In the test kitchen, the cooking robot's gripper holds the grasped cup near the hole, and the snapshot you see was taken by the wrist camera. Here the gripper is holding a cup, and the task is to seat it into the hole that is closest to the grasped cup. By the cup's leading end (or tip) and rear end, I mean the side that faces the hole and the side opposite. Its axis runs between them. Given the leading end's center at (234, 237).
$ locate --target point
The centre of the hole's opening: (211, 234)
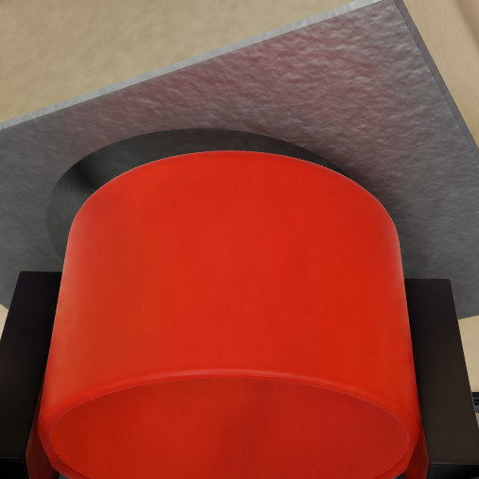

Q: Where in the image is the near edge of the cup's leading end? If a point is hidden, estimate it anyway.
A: (241, 142)

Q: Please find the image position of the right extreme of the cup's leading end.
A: (391, 242)

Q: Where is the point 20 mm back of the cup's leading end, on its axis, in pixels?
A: (232, 354)

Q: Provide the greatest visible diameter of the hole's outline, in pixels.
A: 329 px

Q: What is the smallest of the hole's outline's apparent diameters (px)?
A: 187 px

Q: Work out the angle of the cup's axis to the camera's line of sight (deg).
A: 58 degrees

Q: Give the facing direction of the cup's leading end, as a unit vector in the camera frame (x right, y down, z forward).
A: [-0.01, -0.83, 0.55]

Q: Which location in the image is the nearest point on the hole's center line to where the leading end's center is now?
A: (210, 252)

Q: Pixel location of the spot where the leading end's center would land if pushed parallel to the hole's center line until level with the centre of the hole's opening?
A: (235, 219)

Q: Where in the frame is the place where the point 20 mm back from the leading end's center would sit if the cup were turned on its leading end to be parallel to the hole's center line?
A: (230, 351)

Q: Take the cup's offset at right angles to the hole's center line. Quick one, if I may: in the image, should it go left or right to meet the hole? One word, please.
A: left

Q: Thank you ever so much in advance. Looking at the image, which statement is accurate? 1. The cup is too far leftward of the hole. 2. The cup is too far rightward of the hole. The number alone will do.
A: 2

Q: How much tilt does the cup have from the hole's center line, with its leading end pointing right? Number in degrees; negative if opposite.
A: -1

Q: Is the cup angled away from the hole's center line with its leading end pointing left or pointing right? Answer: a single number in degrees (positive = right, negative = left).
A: -1

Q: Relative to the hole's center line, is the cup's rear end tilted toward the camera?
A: No

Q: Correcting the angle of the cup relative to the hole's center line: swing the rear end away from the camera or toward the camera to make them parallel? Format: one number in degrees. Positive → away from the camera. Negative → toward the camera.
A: -3

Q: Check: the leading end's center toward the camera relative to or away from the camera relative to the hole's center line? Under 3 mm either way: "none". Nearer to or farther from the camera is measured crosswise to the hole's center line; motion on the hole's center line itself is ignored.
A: Toward

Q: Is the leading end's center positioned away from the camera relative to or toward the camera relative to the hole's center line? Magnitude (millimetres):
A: Toward, 4.5 mm
